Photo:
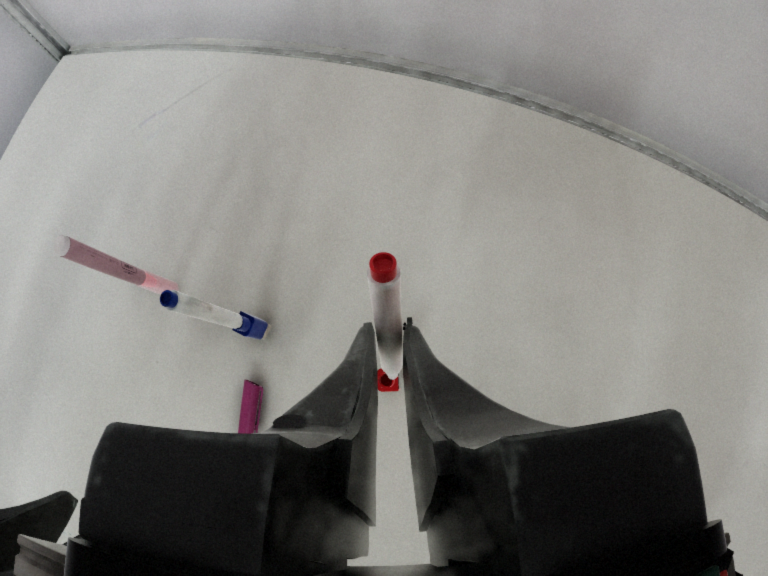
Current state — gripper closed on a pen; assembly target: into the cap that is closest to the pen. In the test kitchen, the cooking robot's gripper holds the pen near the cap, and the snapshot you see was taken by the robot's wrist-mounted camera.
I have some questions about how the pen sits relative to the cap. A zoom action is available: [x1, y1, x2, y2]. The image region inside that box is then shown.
[340, 330, 440, 430]
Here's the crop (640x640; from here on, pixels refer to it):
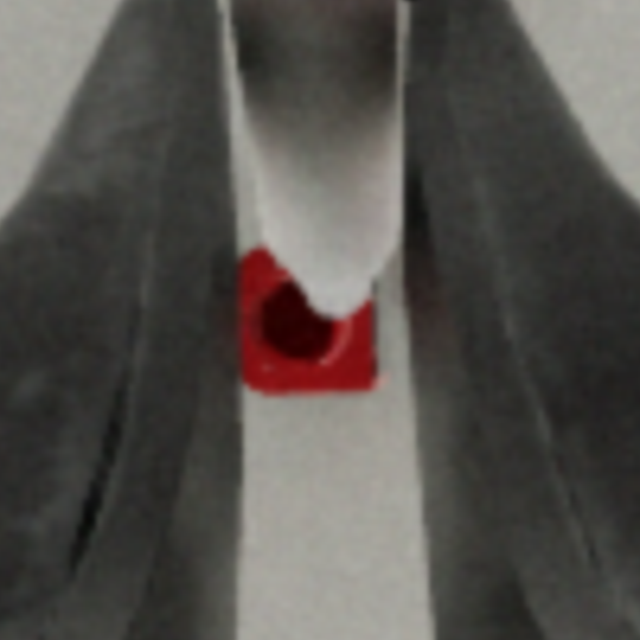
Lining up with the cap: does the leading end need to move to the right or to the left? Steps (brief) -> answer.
Leading end at (338, 304), cap at (289, 321)
Gap along the axis ≈ 30.0 mm
Pushed straight in, it lands at (365, 301)
Its miss has a component of 75.8 px to the right
Scale that way ≈ 11.89 px/mm
Offset = 75.8 / 11.89 = 6.4 mm
Final answer: left
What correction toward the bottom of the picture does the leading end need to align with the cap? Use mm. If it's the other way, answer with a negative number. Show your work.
Leading end at (338, 304), cap at (289, 321)
Gap along the axis ≈ 30.0 mm
Pushed straight in, it lands at (365, 301)
Its miss has a component of 19.9 px toward the top of the picture
Scale that way ≈ 11.83 px/mm
Offset = 19.9 / 11.83 = 1.7 mm
Final answer: 1.7
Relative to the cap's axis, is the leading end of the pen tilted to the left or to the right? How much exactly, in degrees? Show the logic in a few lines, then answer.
Leading end at (338, 304)
30 mm back along its center line: (323, 130)
If it were straight, that would be at (301, 309)
The difference has a component of 19.0 px to the right
At about 16.36 px/mm, that's 19.0 / 16.36 = 1.2 mm
Its rear end leans asin(1.2 / 30) = 2° that way, so its leading end points to the left
Final answer: left, 2 degrees
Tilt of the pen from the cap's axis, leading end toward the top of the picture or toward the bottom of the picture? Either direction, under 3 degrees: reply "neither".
down
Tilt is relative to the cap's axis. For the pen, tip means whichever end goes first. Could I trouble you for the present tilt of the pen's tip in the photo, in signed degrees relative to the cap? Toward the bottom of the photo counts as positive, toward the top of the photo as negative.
+22°
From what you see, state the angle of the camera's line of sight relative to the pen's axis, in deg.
21 degrees
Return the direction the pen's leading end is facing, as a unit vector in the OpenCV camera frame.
[0.05, 0.56, 0.83]
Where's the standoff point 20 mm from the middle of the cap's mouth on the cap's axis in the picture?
(264, 325)
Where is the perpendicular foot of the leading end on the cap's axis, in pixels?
(250, 327)
